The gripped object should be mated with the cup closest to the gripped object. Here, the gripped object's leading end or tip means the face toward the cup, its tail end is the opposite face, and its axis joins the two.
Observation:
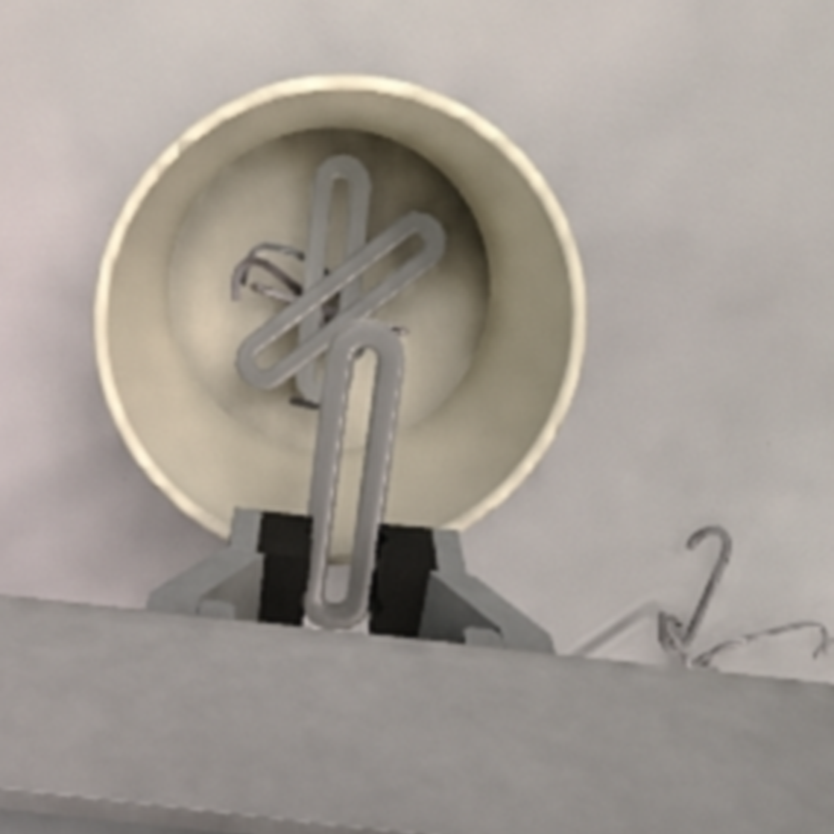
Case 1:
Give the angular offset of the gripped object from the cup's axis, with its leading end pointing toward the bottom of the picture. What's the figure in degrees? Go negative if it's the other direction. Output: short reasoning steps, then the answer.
Leading end at (349, 477)
10 mm back along its center line: (351, 495)
If it were straight, that would be at (351, 493)
The difference has a component of 1.2 px toward the bottom of the picture
At about 5.41 px/mm, that's 1.2 / 5.41 = 0.2 mm
Its tail end leans asin(0.2 / 10) = 1° that way, so its leading end points toward the top of the picture
Answer: -1
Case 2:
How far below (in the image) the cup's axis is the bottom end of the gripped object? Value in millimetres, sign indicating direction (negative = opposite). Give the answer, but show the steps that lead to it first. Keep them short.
Leading end at (349, 477), cup at (336, 335)
Gap along the axis ≈ 15.9 mm
Pushed straight in, it lands at (345, 455)
Its miss has a component of 119.8 px toward the bottom of the picture
Scale that way ≈ 4.99 px/mm
Offset = 119.8 / 4.99 = 24.0 mm
Answer: 24.0
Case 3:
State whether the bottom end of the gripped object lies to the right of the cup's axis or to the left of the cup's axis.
Right
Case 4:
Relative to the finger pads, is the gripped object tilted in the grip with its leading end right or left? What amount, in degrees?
Hard to tell from this view: probably between 6° left and 28° right. A closer look or another angle would help.
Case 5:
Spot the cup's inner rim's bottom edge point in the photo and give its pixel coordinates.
(332, 555)
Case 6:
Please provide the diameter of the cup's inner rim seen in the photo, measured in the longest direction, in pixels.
470 px
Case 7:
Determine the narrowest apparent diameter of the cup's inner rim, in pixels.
460 px
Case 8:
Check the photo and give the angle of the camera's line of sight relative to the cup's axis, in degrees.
9°
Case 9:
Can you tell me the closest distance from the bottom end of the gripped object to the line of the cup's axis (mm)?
24.1 mm
